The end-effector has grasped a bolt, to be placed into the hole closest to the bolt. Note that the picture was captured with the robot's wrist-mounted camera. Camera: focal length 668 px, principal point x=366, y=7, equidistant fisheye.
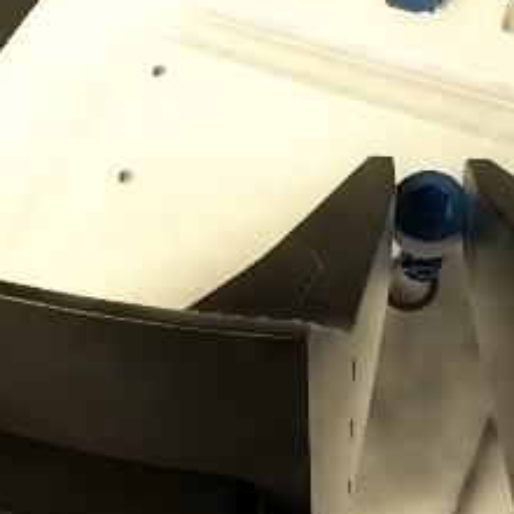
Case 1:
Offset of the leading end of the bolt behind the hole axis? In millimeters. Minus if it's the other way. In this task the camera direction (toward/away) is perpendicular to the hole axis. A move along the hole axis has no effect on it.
1.5
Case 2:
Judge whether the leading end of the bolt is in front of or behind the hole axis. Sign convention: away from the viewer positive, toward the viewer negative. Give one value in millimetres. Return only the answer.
1.5
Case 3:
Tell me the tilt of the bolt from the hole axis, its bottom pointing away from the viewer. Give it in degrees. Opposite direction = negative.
-1
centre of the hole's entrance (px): x=408, y=282
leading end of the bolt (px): x=421, y=261
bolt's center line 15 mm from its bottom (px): x=425, y=234
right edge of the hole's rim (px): x=429, y=285
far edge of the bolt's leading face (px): x=423, y=242
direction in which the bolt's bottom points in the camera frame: [0.02, 0.65, 0.76]
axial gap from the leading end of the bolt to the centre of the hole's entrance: 10.9 mm
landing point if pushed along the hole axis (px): x=418, y=277
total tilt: 1°
